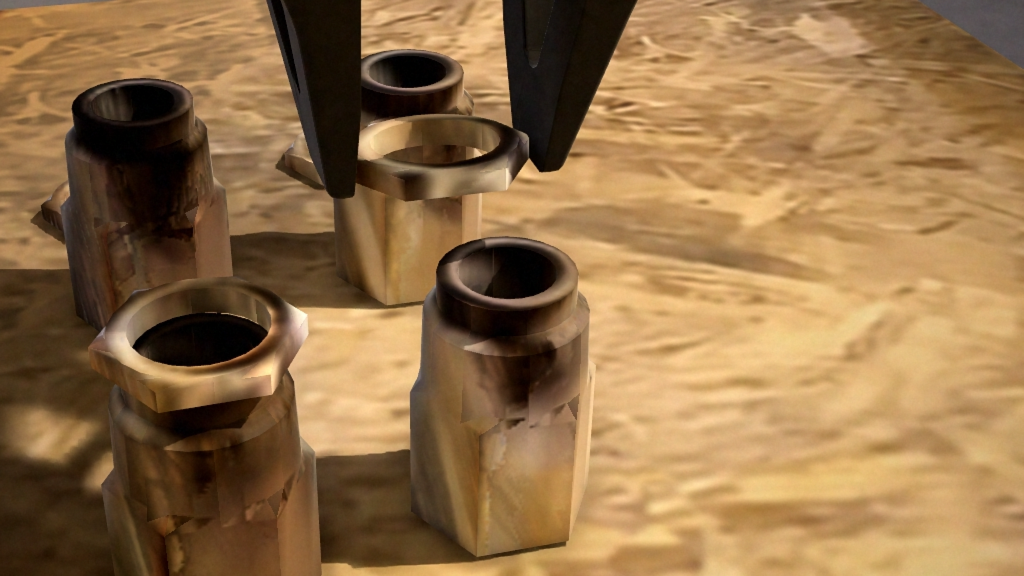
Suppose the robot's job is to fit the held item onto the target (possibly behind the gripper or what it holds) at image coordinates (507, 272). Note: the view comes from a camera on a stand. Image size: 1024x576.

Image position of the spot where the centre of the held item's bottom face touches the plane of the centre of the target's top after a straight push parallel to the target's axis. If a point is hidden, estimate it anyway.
(436, 240)
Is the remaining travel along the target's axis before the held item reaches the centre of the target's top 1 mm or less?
No
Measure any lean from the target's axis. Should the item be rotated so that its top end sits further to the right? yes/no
yes
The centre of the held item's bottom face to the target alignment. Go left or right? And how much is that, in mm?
10.8 mm right
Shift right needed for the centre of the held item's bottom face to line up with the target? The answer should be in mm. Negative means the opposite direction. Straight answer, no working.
10.8
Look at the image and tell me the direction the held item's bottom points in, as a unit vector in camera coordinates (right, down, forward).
[0.01, 0.91, 0.42]
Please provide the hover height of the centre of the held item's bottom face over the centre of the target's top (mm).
12.9
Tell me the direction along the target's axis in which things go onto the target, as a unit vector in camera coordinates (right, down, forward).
[-0.03, 0.85, 0.53]
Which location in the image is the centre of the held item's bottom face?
(436, 166)
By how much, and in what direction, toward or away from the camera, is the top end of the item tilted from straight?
7° away from the camera
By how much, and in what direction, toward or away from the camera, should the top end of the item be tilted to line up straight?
7° toward the camera
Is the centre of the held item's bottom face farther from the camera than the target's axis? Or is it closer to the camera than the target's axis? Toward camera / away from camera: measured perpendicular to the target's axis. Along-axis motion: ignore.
Farther
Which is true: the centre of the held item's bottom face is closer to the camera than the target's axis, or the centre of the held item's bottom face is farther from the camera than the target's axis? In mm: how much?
8.9 mm farther
